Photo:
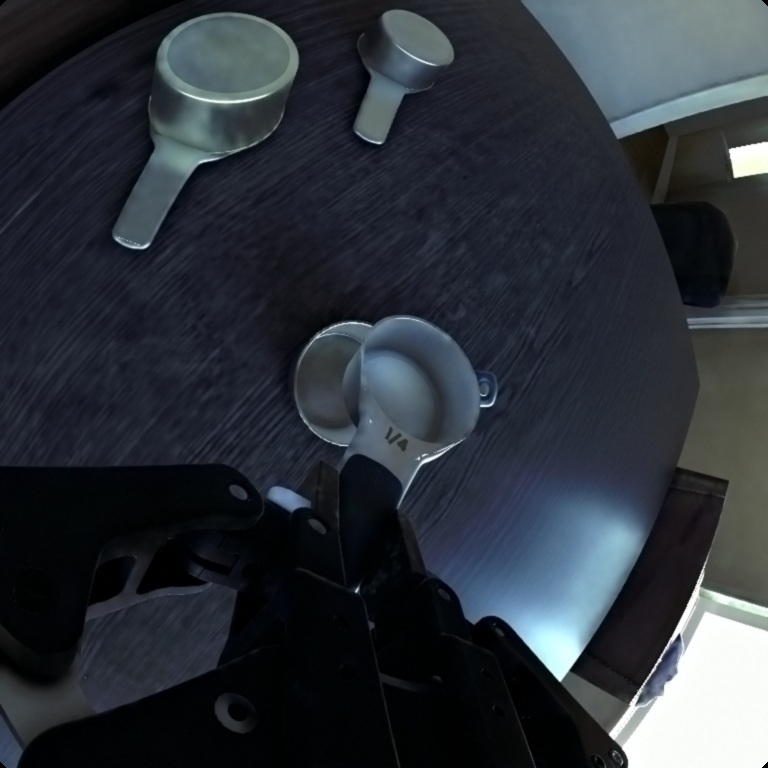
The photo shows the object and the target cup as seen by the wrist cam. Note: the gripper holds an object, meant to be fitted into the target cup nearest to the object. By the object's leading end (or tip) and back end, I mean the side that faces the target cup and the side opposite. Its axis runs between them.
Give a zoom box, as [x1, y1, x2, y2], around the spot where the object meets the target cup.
[230, 250, 510, 530]
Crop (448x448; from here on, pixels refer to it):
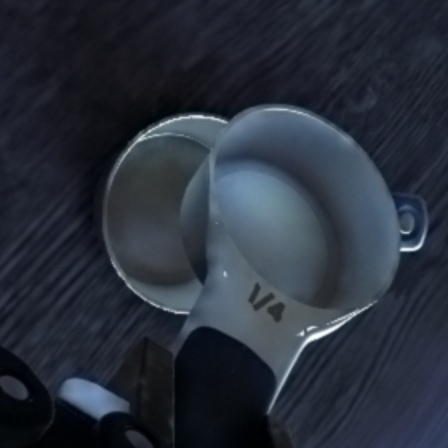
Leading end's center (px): (265, 239)
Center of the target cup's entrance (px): (200, 214)
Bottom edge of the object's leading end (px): (273, 330)
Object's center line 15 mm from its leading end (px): (293, 217)
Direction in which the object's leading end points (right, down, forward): [-0.49, 0.41, 0.77]
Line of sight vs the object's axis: 39.7°
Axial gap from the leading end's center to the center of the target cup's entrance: 28 mm
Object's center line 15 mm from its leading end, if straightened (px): (293, 244)
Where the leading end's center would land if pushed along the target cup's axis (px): (222, 231)

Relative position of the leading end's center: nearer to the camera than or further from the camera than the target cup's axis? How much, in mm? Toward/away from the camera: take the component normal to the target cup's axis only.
9 mm further

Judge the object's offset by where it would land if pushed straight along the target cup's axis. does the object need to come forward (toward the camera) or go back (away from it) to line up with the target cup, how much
forward, 9 mm

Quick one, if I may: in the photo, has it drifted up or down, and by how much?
Down, 4 mm

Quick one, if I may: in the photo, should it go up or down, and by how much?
Up, 4 mm

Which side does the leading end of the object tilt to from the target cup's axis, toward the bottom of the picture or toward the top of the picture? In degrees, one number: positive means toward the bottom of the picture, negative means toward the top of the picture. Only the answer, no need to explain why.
27.8

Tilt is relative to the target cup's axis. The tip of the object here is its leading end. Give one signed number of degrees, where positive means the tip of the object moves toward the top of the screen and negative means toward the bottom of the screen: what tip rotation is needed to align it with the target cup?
27.8
